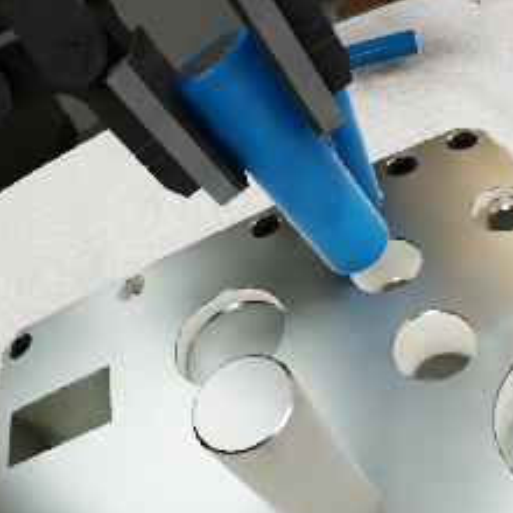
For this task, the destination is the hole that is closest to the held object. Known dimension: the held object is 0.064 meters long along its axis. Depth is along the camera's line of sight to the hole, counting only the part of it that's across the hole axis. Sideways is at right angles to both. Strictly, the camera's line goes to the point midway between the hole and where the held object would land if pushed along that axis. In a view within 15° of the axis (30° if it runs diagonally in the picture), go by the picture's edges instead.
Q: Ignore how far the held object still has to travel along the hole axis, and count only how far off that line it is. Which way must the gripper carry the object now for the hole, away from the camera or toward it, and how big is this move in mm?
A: Toward the camera, 6 mm.
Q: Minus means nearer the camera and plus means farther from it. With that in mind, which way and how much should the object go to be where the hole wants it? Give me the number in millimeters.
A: -6 mm
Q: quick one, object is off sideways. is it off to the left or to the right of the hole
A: to the left
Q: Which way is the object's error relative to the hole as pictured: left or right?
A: Left
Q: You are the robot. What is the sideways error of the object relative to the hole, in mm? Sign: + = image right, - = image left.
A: -5 mm
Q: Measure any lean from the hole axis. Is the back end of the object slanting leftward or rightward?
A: It slants leftward.
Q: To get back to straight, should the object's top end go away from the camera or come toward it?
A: Away
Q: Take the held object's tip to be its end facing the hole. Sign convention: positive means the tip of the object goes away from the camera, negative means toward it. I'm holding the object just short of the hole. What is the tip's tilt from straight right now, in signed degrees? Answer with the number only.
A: 2
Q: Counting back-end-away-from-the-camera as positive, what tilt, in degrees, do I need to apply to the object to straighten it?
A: 2 degrees
